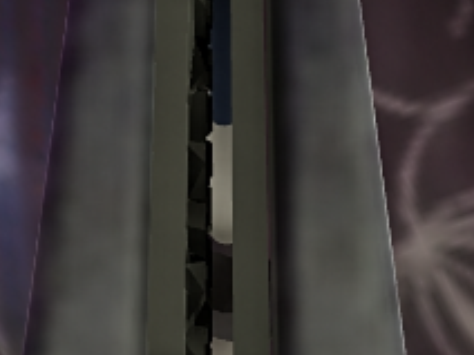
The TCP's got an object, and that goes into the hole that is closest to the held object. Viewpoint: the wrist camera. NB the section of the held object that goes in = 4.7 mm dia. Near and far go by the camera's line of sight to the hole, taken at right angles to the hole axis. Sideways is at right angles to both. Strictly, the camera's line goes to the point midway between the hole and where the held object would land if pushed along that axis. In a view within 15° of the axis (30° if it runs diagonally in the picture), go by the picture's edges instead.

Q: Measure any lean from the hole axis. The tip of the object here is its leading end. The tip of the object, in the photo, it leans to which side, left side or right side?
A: right
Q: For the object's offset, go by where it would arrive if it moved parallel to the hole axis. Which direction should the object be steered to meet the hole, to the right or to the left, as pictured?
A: It should be steered to the right.
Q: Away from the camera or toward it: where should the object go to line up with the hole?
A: Toward it
